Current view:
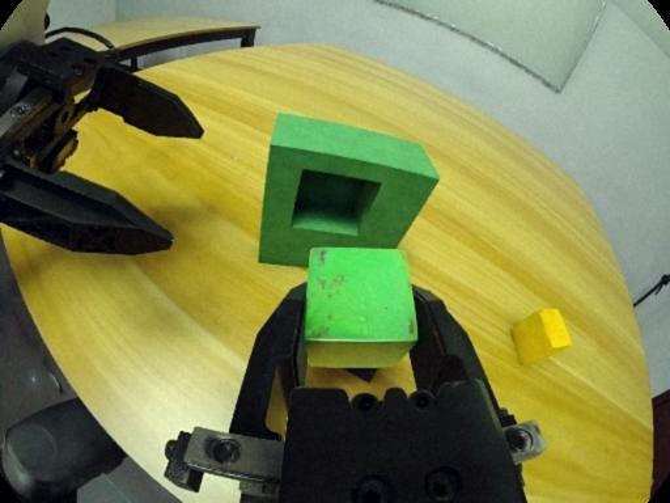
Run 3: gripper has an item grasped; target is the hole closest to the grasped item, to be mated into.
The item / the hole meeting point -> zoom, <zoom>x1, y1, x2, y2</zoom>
<zoom>190, 40, 540, 390</zoom>
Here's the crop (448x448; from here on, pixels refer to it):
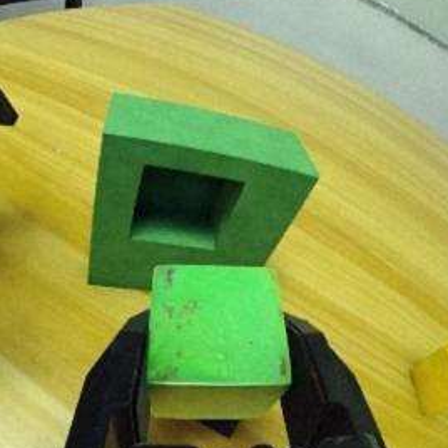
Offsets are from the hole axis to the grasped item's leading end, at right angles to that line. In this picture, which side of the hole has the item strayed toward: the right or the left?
It has strayed toward the right.
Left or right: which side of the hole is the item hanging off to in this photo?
right
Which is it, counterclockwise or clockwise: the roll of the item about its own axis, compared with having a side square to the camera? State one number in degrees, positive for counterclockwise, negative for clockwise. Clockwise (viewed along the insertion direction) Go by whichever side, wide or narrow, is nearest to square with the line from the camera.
-6.2
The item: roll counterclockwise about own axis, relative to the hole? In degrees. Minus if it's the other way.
13.1
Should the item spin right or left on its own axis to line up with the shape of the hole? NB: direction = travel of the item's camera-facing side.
Right
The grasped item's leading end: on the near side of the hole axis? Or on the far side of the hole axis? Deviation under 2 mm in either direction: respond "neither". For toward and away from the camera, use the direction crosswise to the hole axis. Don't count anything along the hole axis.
neither
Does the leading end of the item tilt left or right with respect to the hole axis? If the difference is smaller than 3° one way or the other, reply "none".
Right
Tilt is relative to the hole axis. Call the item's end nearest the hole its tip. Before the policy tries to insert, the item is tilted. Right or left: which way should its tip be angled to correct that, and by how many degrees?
Left, 4.6 degrees
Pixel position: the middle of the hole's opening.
[183, 211]
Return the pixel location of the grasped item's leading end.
[210, 298]
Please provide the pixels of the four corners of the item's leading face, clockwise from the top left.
[153, 262], [277, 266], [254, 324], [157, 322]
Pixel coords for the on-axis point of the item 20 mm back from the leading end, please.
[212, 349]
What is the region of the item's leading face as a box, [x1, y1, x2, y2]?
[153, 262, 277, 324]
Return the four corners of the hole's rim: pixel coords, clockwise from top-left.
[143, 163], [246, 182], [214, 250], [127, 238]
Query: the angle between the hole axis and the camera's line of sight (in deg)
42.2
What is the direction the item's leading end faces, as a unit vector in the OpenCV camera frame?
[0.01, -0.80, 0.60]
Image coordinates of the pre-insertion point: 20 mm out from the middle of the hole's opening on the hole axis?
[186, 244]
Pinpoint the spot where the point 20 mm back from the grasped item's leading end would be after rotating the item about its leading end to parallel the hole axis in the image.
[217, 348]
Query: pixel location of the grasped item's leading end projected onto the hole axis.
[192, 301]
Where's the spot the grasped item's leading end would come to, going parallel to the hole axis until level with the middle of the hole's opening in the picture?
[199, 208]
